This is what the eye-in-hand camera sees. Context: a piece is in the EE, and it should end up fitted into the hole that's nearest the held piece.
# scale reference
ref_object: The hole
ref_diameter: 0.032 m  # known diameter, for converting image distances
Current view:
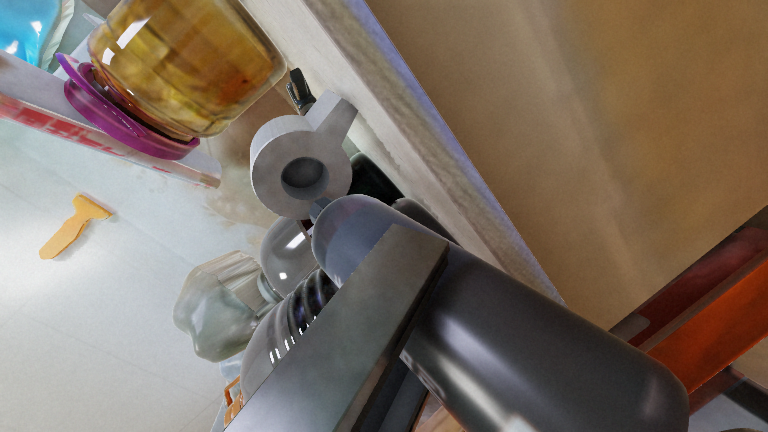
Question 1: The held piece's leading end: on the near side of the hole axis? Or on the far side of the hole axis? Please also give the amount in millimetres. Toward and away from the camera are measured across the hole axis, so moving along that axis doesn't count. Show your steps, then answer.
Leading end at (323, 210), hole at (306, 179)
Gap along the axis ≈ 19.3 mm
Pushed straight in, it lands at (316, 197)
Its miss has a component of 20.2 px to the far side
Scale that way ≈ 1.28 px/mm
Offset = 20.2 / 1.28 = 15.8 mm
Final answer: far side, 15.8 mm

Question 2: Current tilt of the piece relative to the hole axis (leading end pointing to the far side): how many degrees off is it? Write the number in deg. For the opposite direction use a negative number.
0

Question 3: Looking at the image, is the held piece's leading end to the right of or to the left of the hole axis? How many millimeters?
right, 2.0 mm

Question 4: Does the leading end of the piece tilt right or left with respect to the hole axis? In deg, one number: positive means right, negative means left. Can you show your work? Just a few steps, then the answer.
Leading end at (323, 210)
50 mm back along its center line: (368, 247)
If it were straight, that would be at (345, 261)
The difference has a component of 26.7 px right
At about 1.93 px/mm, that's 26.7 / 1.93 = 13.8 mm
Its tail end leans asin(13.8 / 50) = 16° that way, so its leading end points left
Final answer: -16

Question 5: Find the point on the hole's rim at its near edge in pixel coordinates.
(296, 158)

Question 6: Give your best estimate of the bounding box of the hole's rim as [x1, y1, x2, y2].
[280, 156, 329, 200]

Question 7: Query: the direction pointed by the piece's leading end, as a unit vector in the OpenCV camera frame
[-0.65, -0.41, 0.64]

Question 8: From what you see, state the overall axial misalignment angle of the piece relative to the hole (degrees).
16°
